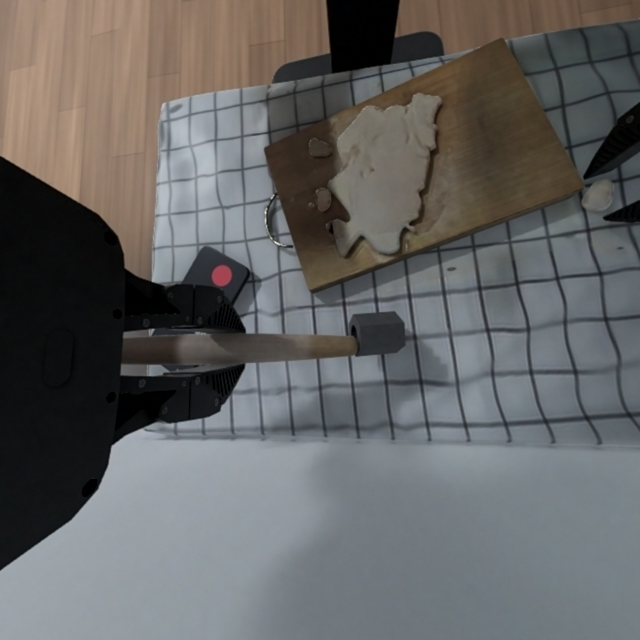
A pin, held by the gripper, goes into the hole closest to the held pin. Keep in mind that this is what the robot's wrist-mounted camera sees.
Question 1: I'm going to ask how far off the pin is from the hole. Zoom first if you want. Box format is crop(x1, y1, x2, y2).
crop(270, 290, 380, 400)
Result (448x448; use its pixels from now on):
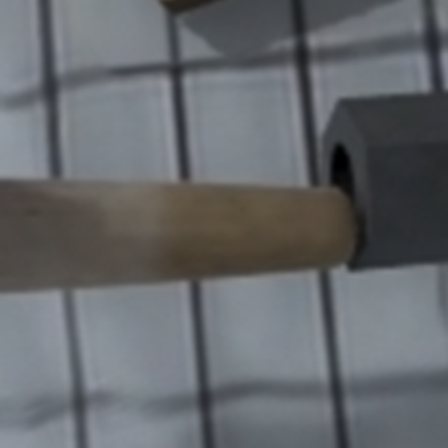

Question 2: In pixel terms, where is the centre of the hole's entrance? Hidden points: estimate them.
[342, 185]

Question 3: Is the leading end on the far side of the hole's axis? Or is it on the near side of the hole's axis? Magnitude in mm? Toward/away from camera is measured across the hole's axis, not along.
Hard to tell from this view: somewhere between 12.0 mm to the near side and 3.0 mm to the far side. A closer look or another angle would help.

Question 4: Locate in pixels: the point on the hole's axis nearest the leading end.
[337, 186]

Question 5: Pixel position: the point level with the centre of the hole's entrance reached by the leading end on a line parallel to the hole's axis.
[354, 227]

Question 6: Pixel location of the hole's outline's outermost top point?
[337, 141]

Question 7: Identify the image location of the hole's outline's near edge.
[355, 183]

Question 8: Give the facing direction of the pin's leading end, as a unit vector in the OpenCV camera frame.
[0.99, 0.00, 0.15]

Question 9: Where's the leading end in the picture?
[349, 227]

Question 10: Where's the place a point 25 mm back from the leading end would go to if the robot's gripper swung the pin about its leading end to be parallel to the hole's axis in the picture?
[242, 237]

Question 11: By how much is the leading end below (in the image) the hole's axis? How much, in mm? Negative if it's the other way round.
+9.9

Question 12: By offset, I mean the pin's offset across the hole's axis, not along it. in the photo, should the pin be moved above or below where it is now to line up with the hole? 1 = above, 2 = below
1

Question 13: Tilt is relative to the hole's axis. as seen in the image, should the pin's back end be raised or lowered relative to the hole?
it should be lowered.

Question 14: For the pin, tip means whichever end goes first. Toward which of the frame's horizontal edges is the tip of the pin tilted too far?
Toward the bottom edge

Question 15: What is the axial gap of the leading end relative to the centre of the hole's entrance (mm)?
1.3
